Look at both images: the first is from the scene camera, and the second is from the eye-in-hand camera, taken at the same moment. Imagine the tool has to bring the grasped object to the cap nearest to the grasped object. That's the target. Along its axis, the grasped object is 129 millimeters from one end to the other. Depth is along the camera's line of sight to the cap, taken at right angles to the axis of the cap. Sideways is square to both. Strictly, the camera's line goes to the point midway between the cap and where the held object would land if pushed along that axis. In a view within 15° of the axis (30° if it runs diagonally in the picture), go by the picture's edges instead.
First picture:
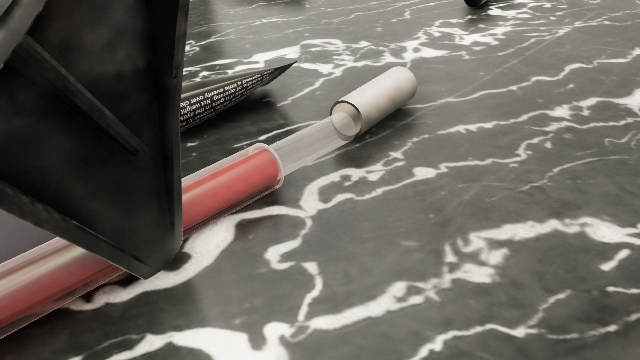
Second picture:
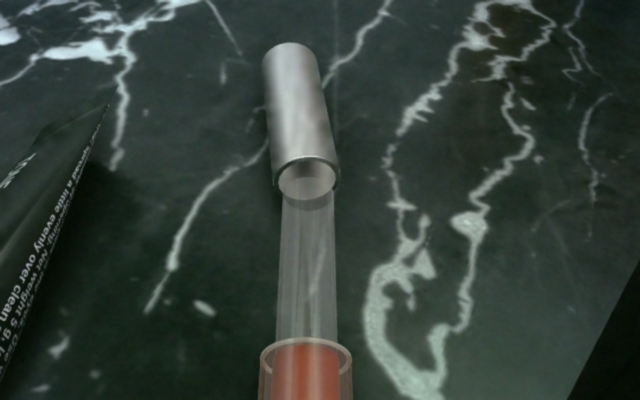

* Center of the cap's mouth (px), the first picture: (346, 119)
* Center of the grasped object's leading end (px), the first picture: (343, 126)
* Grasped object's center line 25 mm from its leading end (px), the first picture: (293, 152)
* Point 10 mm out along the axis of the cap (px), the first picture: (330, 129)
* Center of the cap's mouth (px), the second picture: (307, 180)
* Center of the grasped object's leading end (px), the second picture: (308, 194)
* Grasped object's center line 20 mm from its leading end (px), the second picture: (307, 274)
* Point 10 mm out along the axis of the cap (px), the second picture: (312, 218)
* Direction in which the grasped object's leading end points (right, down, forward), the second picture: [0.00, -0.75, 0.66]
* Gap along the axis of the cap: 1.8 mm
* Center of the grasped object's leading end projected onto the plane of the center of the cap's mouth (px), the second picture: (307, 187)
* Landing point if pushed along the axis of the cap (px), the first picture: (346, 125)
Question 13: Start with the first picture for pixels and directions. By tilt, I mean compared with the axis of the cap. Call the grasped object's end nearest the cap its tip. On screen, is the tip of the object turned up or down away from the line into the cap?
down
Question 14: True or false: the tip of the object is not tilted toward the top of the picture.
True
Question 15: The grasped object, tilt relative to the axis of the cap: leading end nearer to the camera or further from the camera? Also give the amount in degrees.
Nearer, 6°
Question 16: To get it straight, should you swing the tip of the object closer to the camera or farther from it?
farther
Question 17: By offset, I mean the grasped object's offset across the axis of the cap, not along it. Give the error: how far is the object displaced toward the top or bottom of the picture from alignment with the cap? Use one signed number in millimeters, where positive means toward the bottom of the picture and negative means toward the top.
+1.7 mm
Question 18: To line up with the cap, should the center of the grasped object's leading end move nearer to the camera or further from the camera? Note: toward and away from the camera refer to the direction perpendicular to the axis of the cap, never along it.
Nearer
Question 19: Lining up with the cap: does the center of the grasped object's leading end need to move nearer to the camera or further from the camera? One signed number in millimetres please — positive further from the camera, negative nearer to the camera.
-1.2
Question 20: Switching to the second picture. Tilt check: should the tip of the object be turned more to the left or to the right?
left
